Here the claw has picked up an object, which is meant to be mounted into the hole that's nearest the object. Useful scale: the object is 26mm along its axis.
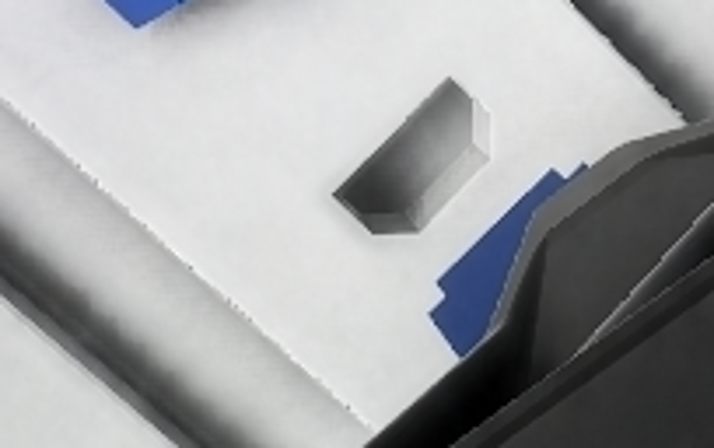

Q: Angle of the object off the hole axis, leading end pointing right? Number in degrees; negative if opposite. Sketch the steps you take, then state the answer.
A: Leading end at [519, 250]
10 mm back along its center line: [545, 278]
If it were straight, that would be at [540, 272]
The difference has a component of 4.5 px right
At about 10.07 px/mm, that's 4.5 / 10.07 = 0.4 mm
Its tail end leans asin(0.4 / 10) = 2° that way, so its leading end points left
So: -2
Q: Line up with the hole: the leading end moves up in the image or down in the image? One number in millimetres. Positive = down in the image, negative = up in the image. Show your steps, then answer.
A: Leading end at [519, 250], hole at [424, 165]
Gap along the axis ≈ 23.1 mm
Pushed straight in, it lands at [476, 207]
Its miss has a component of 44.5 px down in the image
Scale that way ≈ 8.84 px/mm
Offset = 44.5 / 8.84 = 5.0 mm
So: -5.0
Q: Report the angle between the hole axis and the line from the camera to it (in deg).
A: 14
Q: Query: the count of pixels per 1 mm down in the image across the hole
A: 8.9
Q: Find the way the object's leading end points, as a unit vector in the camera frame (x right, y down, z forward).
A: [-0.32, -0.23, 0.92]
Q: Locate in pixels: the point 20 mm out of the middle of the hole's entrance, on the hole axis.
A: [456, 199]
